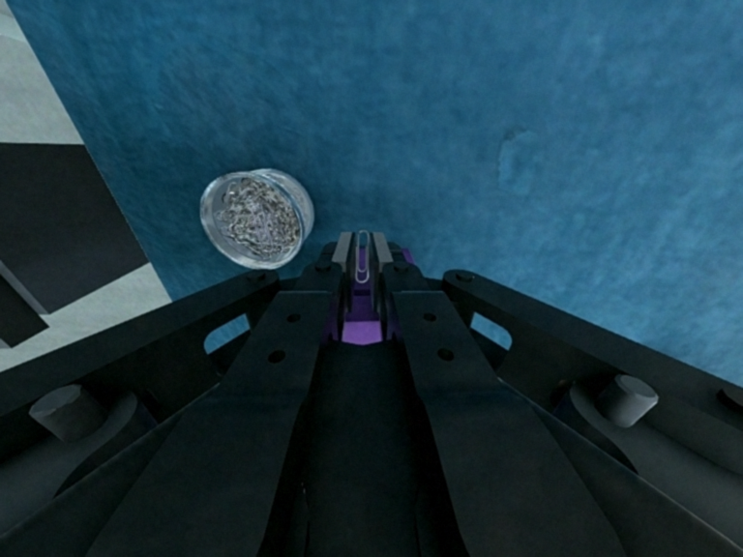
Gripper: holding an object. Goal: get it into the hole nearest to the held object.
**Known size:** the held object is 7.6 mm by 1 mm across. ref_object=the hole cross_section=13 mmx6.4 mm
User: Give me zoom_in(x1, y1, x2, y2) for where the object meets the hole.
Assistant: zoom_in(310, 220, 410, 320)
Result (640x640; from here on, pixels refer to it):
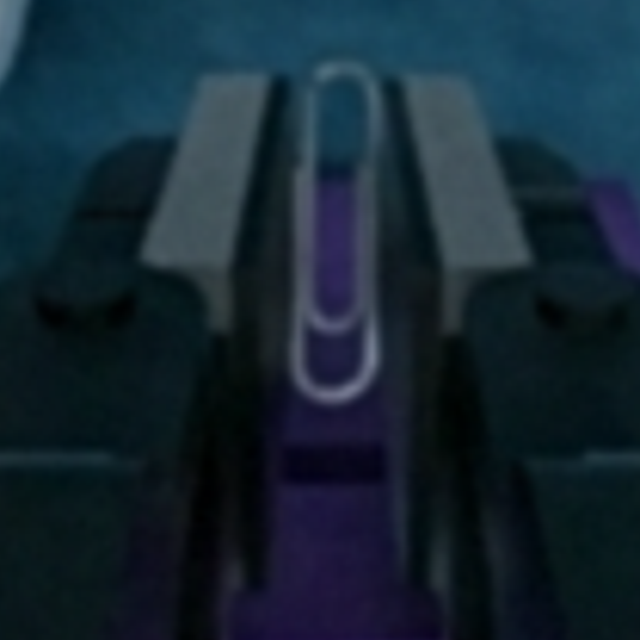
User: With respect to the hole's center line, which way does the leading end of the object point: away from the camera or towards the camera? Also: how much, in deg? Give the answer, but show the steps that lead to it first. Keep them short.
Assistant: If it were straight, the object would be seen about 59° from end-on
It's seen about 68° from end-on
Its tail end leans 68 - 59 = 9° away from the camera, so its leading end points towards the camera
Answer: towards, 9°
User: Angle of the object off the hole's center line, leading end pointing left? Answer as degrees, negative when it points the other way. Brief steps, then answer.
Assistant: Leading end at (334, 400)
20 mm back along its center line: (335, 171)
If it were straight, that would be at (329, 183)
The difference has a component of 5.9 px right
At about 12.39 px/mm, that's 5.9 / 12.39 = 0.5 mm
Its tail end leans asin(0.5 / 20) = 1° that way, so its leading end points left
Answer: 1
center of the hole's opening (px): (314, 464)
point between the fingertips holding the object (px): (335, 231)
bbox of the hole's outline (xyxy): [239, 443, 389, 486]
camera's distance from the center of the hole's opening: 12.6 cm
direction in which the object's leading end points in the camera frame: [-0.02, 0.93, 0.36]
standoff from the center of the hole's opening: 6.4 mm
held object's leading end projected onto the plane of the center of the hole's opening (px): (335, 462)
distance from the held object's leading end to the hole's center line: 1.9 mm
